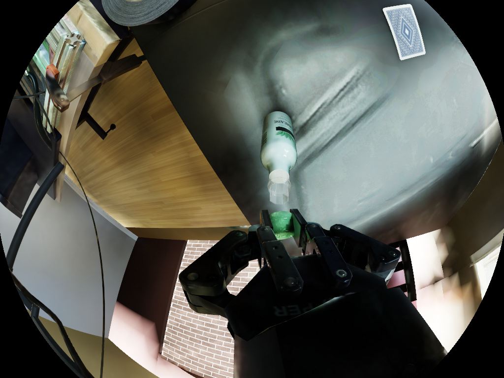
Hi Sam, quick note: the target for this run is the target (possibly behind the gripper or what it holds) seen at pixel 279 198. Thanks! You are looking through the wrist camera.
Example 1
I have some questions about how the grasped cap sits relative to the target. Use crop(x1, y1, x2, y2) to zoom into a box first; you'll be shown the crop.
crop(240, 160, 340, 260)
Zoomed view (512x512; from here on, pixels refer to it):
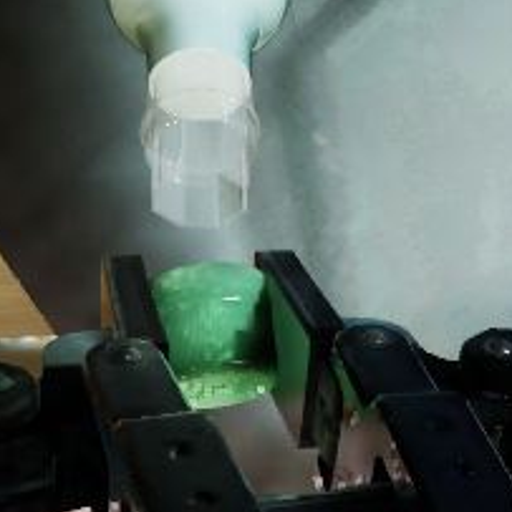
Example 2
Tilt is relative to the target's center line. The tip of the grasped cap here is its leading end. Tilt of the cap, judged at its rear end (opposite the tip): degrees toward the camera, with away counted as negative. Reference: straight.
-9°
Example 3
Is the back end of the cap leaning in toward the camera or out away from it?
away
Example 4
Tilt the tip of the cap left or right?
Right
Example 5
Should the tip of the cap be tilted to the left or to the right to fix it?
The tip should be tilted to the right.
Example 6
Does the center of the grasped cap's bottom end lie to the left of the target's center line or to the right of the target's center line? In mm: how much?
0 mm
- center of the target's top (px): (200, 199)
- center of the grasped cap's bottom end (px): (200, 290)
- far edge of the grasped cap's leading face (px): (198, 314)
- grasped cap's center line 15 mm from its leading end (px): (210, 366)
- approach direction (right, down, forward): [0.09, -0.76, 0.64]
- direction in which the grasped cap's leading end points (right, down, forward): [-0.06, -0.85, 0.53]
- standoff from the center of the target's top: 22 mm
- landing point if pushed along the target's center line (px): (200, 197)
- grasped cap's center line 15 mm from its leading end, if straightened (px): (199, 362)
